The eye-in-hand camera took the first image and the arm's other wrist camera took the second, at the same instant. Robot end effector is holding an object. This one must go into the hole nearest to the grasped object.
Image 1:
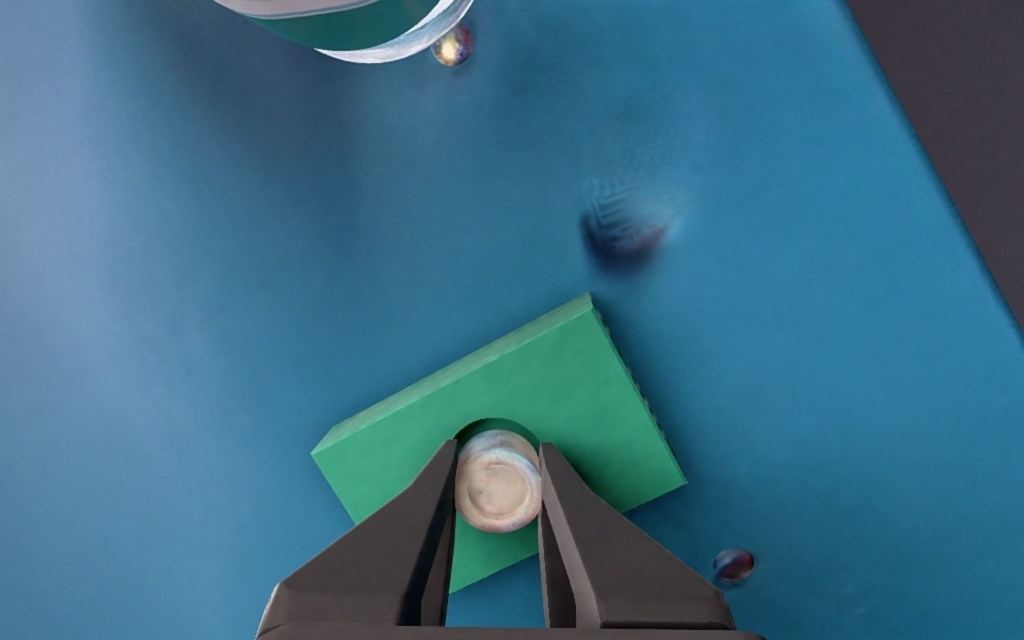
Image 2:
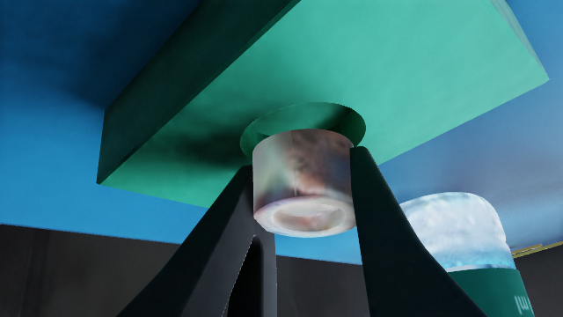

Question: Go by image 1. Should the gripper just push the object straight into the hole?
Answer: Not yet. Tilt the object's tail end 5 deg to the left, pivoting on its leading end. Then push it straight in.
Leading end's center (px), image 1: (498, 468)
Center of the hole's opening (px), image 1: (496, 466)
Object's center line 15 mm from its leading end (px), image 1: (498, 495)
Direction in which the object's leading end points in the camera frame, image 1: [-0.03, -0.21, 0.98]
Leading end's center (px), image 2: (303, 154)
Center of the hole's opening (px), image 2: (302, 140)
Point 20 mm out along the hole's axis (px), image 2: (316, 227)
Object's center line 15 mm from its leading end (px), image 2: (307, 220)
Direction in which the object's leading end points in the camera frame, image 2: [-0.03, -0.89, 0.46]
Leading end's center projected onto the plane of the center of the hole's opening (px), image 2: (301, 142)
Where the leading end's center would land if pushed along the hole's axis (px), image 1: (499, 463)
